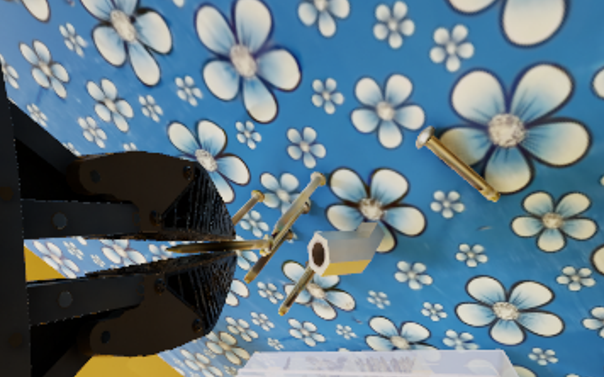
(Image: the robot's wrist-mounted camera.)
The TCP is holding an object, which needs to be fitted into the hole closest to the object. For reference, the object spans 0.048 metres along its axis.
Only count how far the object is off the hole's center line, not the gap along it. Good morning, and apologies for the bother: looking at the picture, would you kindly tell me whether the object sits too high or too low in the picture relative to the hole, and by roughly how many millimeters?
Too high, by 7.1 mm
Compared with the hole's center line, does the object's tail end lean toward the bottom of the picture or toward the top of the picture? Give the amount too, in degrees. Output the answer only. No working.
down, 1 degree
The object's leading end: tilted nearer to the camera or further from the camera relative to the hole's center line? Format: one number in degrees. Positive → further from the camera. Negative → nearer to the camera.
-4
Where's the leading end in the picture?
(271, 243)
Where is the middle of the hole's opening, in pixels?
(318, 254)
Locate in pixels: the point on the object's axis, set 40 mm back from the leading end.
(184, 248)
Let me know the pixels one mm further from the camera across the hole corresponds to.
1.0
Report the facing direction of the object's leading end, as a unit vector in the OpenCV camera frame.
[0.83, -0.05, 0.56]
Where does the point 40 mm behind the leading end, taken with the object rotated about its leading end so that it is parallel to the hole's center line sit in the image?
(186, 247)
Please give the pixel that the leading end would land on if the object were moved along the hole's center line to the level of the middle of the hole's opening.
(319, 240)
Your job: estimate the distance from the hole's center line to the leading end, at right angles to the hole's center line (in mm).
7.3 mm
